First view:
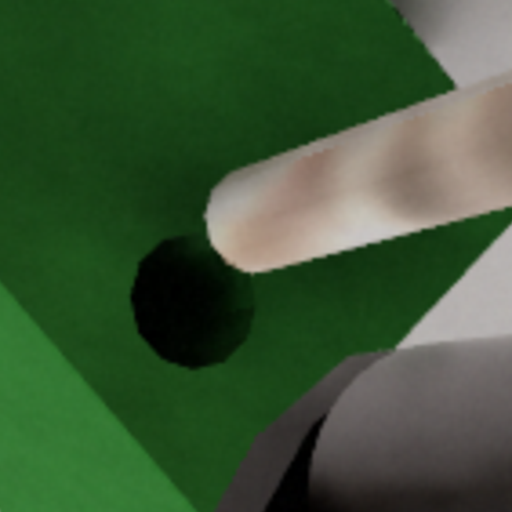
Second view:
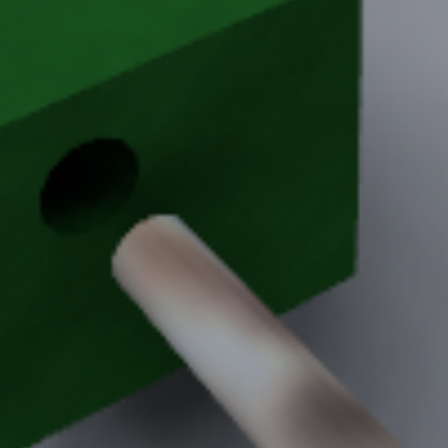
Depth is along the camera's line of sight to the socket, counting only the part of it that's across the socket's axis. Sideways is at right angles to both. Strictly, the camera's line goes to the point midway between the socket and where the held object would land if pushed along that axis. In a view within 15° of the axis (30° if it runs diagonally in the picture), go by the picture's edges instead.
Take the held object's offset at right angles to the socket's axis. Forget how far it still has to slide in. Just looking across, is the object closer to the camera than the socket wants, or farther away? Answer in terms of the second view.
farther away
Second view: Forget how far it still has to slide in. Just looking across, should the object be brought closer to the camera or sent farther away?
closer
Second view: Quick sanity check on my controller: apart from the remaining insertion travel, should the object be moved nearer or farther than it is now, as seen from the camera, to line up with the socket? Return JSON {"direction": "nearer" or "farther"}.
{"direction": "nearer"}
